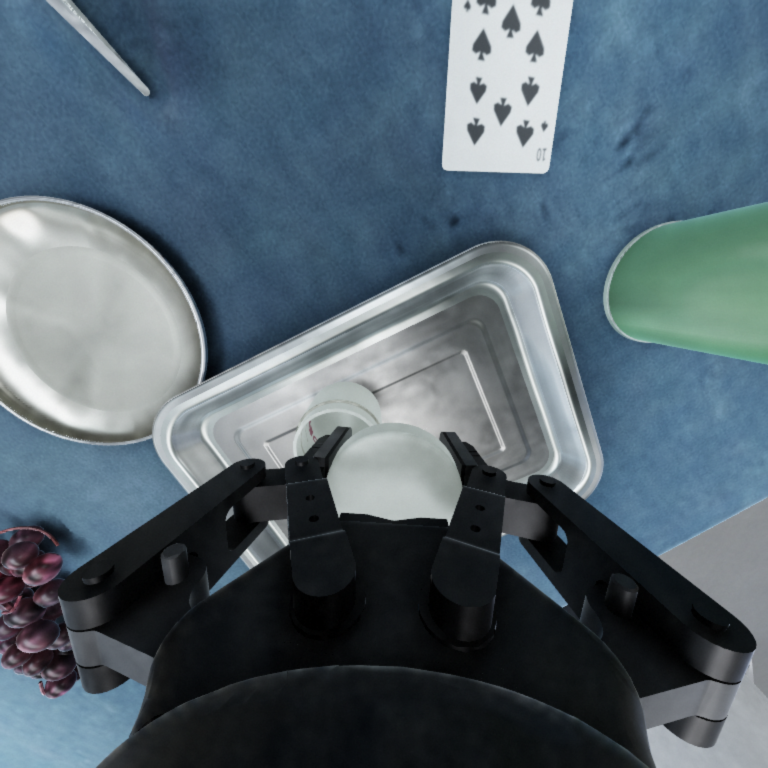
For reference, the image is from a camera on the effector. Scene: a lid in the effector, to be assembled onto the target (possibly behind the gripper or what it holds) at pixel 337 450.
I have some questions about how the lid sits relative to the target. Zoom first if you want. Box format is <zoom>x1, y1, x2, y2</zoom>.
<zoom>230, 340, 520, 630</zoom>
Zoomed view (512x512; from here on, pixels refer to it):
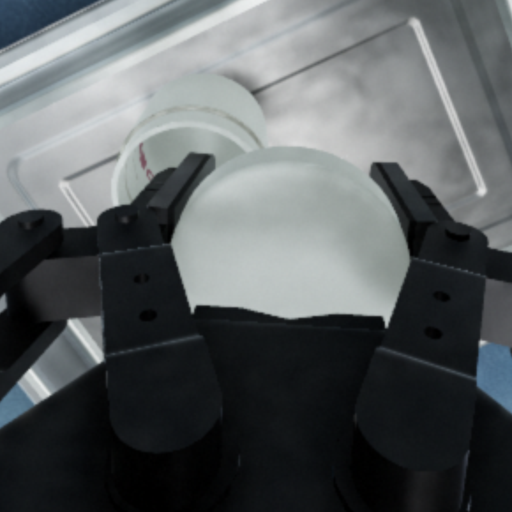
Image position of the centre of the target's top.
(190, 194)
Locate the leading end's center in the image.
(288, 251)
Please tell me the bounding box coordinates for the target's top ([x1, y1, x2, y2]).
[110, 121, 268, 261]
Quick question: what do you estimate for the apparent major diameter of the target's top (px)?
158 px
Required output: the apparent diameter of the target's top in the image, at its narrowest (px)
139 px
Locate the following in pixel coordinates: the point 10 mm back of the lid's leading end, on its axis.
(287, 276)
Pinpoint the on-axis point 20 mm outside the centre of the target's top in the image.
(181, 234)
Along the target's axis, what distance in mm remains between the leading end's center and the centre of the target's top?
30 mm
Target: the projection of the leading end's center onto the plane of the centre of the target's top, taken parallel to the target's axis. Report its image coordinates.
(282, 188)
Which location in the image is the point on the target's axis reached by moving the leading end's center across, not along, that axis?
(175, 258)
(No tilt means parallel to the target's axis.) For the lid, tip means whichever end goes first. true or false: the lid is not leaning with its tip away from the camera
false
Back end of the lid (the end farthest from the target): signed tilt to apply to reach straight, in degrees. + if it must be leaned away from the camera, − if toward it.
4°
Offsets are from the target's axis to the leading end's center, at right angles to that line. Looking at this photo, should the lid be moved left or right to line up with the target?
It should be moved left.
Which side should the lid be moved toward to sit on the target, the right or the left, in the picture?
left
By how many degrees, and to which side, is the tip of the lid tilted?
5° to the right
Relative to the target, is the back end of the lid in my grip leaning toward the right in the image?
No
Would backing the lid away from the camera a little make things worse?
No
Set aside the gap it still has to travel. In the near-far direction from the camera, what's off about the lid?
It's too near the camera.
